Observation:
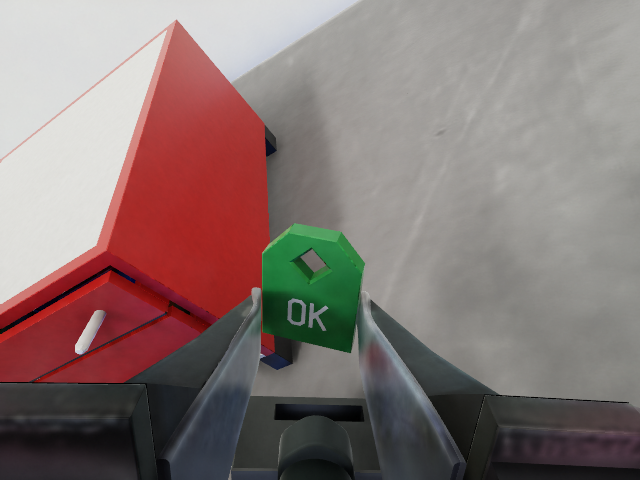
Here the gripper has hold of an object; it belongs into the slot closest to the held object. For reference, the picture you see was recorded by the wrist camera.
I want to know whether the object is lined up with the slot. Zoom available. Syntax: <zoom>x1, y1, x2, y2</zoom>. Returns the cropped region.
<zoom>170, 160, 490, 480</zoom>
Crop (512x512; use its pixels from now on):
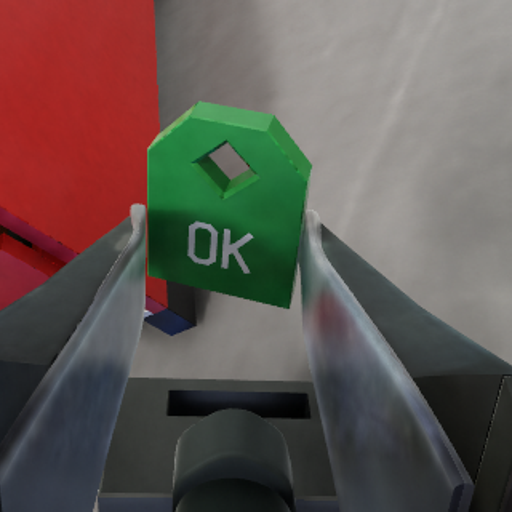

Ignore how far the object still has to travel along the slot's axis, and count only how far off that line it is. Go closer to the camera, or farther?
Closer.

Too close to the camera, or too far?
Too far.

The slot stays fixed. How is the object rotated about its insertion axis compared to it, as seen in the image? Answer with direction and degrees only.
clockwise 16 degrees

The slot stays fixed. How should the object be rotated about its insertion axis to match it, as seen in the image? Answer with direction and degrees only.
counterclockwise 16 degrees

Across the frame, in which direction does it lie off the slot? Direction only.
left

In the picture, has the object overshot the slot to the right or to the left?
It has overshot to the left.

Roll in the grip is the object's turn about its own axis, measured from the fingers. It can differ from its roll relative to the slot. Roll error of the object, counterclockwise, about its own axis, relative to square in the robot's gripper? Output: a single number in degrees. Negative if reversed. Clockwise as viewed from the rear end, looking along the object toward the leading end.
-15

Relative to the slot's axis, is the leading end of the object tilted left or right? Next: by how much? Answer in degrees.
1° left

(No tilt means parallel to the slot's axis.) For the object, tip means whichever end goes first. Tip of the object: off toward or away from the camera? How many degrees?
Away, 5°

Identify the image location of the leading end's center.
(220, 283)

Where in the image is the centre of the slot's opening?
(238, 404)

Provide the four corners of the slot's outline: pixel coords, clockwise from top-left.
(168, 389), (307, 393), (311, 419), (165, 415)

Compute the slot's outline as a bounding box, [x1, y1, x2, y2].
[165, 389, 311, 419]

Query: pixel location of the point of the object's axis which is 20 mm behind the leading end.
(226, 205)

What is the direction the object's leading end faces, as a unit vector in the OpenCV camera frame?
[-0.06, 0.86, 0.51]

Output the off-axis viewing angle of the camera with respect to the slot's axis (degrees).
42

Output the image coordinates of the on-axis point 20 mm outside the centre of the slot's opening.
(244, 333)

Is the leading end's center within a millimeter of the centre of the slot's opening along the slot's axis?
No

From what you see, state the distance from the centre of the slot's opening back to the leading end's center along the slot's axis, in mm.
28.2

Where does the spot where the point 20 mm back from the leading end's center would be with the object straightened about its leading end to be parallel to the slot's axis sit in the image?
(225, 200)

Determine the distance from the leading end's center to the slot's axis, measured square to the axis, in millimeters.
7.6
